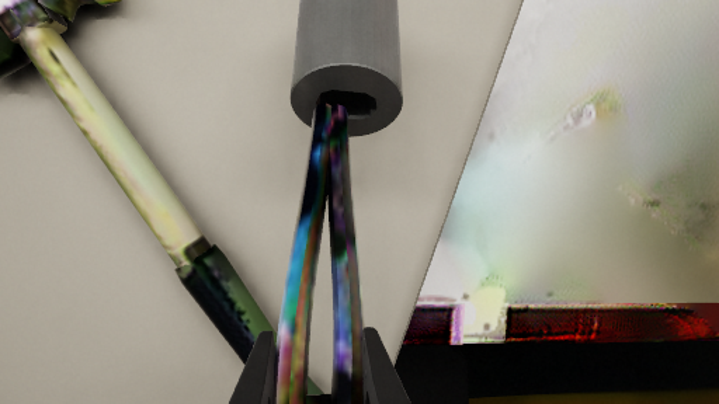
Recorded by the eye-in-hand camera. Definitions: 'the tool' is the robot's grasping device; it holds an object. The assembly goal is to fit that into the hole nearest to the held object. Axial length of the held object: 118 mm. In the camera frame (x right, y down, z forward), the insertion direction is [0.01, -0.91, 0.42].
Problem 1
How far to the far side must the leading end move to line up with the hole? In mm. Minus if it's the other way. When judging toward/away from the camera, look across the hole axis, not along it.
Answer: -2
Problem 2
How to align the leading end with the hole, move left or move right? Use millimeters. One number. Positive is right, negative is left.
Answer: 5
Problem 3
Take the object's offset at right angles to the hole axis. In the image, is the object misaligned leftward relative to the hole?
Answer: Yes
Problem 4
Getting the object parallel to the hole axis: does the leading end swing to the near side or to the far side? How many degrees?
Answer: far side, 6°
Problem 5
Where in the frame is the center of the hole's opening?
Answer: [346, 105]
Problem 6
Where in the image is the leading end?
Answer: [330, 112]
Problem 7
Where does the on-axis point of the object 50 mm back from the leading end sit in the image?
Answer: [325, 255]
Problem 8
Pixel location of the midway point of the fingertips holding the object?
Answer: [318, 339]
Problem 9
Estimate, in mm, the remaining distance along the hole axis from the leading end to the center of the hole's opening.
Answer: 2 mm
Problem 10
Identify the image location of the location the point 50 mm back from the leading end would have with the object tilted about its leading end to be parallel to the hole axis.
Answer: [324, 250]
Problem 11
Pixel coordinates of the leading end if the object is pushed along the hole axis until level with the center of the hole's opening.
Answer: [330, 107]
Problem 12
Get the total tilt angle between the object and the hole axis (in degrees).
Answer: 6°
